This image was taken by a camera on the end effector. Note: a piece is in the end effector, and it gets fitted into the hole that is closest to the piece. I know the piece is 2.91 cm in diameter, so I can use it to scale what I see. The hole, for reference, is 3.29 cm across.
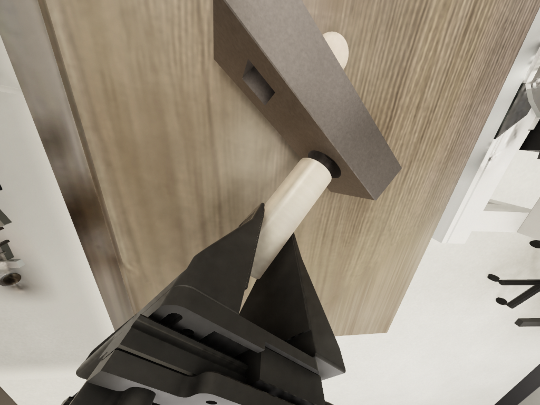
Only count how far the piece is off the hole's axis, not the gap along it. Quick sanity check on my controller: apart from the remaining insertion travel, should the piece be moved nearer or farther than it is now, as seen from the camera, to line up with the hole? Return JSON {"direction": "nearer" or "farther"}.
{"direction": "farther"}
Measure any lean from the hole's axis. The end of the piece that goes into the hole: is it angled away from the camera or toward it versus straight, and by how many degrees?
Away from the camera, 7°
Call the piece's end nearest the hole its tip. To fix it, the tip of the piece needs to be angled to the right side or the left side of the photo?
It needs to be angled to the right side.
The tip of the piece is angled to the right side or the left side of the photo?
It is angled to the left side.
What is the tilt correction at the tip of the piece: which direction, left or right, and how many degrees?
Right, 3°
